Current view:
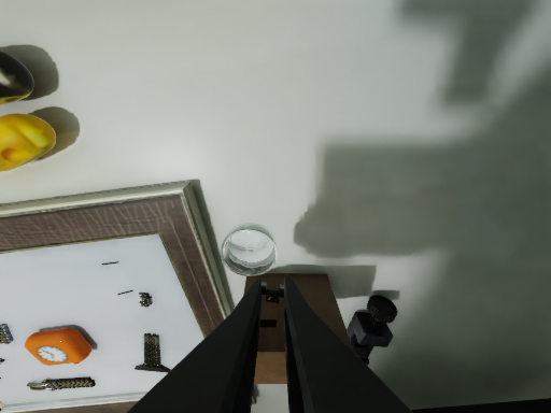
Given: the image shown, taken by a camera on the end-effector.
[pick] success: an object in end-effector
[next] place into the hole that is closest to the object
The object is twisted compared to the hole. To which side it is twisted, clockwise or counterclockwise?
Clockwise
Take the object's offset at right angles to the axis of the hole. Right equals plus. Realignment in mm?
-5 mm
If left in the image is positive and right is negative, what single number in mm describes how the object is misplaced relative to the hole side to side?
-5 mm
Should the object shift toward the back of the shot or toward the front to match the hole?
Toward the back
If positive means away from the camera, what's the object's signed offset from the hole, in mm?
-2 mm
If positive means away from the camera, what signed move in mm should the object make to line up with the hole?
+2 mm
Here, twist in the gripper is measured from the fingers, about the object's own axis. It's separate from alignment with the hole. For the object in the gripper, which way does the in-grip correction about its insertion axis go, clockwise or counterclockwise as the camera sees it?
counterclockwise
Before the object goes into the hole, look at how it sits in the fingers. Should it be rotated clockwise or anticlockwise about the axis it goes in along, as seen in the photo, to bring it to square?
It should be rotated anticlockwise.
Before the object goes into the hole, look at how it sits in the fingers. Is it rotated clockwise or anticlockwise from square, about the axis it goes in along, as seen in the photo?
It's rotated clockwise from square.
